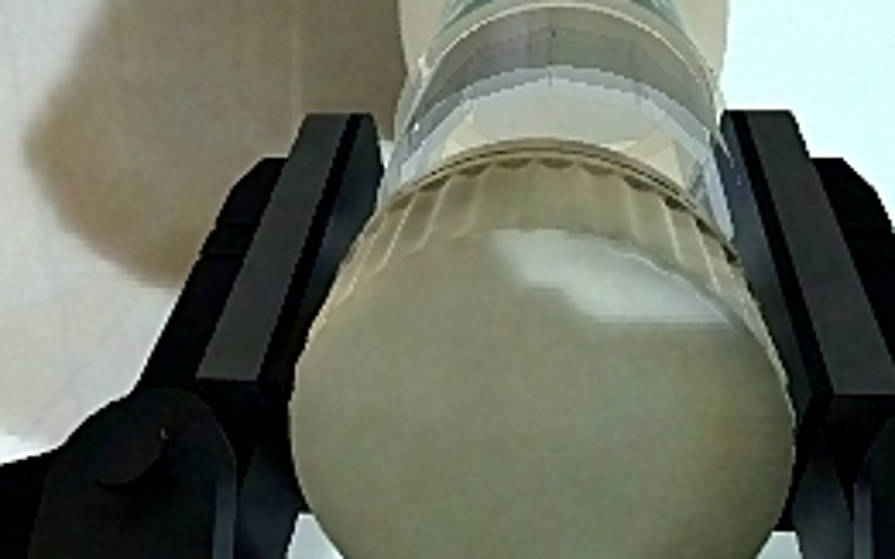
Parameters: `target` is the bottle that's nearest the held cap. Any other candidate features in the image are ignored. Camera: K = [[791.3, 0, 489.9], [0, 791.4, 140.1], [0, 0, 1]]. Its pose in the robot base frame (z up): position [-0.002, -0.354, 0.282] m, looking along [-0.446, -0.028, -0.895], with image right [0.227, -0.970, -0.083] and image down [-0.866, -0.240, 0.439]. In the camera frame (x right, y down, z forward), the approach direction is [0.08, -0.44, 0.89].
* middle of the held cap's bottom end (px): [541, 332]
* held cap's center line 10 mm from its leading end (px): [539, 391]
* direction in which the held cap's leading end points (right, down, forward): [0.09, -0.30, 0.95]
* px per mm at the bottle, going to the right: 9.6
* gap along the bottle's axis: 7.6 mm
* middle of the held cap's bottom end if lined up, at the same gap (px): [557, 278]
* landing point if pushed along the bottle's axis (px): [543, 286]

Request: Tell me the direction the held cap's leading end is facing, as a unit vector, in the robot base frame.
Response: [-0.15, -0.04, -0.99]

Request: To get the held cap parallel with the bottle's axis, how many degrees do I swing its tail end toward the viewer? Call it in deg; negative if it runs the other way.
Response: -9

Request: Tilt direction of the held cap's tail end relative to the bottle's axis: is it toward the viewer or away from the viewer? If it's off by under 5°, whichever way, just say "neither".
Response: toward

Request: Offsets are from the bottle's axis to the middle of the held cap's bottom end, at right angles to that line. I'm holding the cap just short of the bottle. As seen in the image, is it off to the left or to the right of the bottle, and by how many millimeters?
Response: To the left, 1.4 mm

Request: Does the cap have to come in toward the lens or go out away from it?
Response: in

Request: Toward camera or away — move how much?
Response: 6.6 mm toward the camera.

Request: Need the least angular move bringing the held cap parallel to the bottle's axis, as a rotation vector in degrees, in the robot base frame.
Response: [2, -8, 0]

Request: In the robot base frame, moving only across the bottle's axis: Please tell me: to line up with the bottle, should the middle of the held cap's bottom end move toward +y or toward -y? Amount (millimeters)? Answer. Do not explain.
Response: 0.2 mm +y

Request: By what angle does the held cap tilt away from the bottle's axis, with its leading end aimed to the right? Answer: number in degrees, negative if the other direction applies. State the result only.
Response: 0
